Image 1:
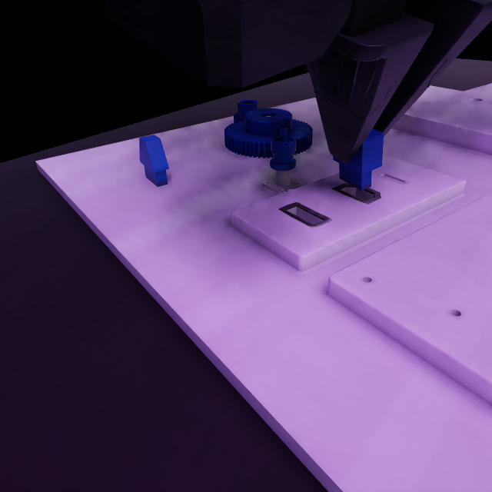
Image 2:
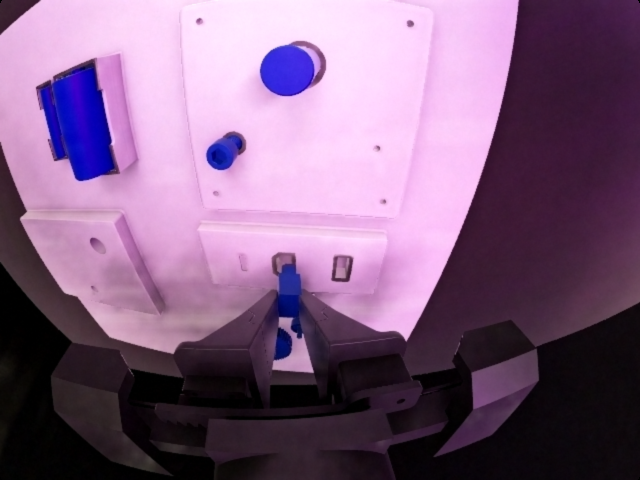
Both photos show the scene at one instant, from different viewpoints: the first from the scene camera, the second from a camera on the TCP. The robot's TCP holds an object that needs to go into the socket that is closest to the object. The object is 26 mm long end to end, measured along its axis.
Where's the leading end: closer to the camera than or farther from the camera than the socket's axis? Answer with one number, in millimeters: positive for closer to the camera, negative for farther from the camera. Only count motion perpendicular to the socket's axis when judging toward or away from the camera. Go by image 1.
2
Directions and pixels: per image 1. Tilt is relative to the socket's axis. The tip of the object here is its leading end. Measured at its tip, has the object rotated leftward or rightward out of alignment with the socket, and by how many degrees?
Rightward, 4.8°
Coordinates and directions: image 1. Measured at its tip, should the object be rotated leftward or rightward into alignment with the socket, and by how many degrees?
Leftward, 4.8°
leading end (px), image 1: (356, 181)
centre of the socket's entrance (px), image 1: (358, 191)
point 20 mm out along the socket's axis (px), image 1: (363, 153)
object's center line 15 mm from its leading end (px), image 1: (356, 153)
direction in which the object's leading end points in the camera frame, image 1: [0.14, 0.79, 0.60]
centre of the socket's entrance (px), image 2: (283, 266)
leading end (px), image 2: (287, 273)
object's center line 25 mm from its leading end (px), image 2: (288, 305)
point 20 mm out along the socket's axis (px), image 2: (279, 289)
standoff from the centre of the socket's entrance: 6 mm
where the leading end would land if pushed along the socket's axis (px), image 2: (288, 266)
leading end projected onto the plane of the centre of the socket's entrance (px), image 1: (355, 193)
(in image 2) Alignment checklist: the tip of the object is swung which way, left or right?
left
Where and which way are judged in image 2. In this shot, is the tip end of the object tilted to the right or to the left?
It's tilted to the left.
